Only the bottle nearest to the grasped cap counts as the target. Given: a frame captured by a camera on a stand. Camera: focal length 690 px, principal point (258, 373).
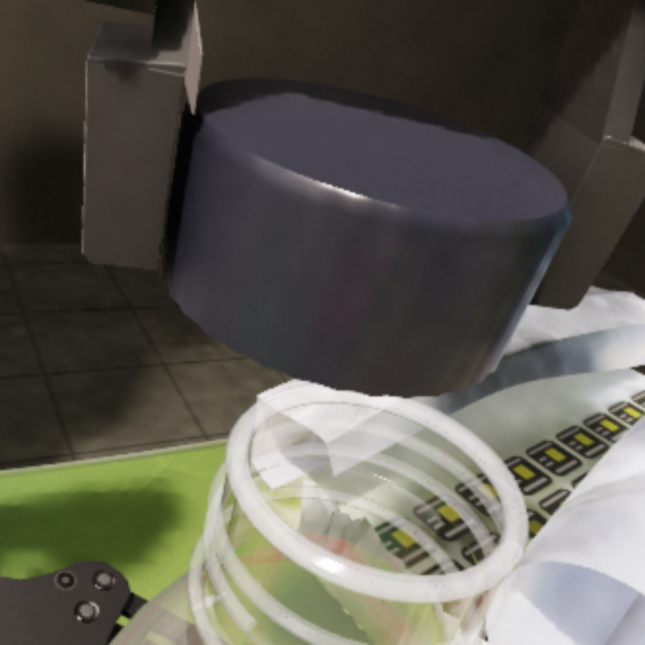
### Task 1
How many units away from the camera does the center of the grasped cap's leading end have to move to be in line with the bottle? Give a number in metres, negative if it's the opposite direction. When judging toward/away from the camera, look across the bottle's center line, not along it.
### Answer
-0.0123
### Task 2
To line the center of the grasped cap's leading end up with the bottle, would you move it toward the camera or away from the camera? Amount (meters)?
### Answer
0.0123 m toward
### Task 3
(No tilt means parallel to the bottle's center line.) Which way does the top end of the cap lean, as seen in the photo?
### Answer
Right
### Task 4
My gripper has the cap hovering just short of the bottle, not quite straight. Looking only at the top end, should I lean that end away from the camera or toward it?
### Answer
Away from the camera.
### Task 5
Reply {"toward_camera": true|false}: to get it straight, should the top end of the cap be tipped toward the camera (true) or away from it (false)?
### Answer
{"toward_camera": false}
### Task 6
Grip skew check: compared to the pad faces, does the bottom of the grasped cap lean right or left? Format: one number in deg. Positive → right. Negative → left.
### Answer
0
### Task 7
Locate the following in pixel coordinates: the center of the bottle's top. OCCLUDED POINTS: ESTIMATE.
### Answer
(380, 465)
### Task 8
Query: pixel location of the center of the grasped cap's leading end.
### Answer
(334, 289)
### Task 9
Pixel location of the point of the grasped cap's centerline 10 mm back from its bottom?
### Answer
(358, 209)
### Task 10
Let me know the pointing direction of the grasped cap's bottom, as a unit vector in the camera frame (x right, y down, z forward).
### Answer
[-0.21, 0.80, 0.57]
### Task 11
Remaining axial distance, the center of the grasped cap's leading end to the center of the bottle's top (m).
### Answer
0.0130 m
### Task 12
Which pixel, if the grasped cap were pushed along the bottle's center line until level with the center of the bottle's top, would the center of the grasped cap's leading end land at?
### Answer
(308, 381)
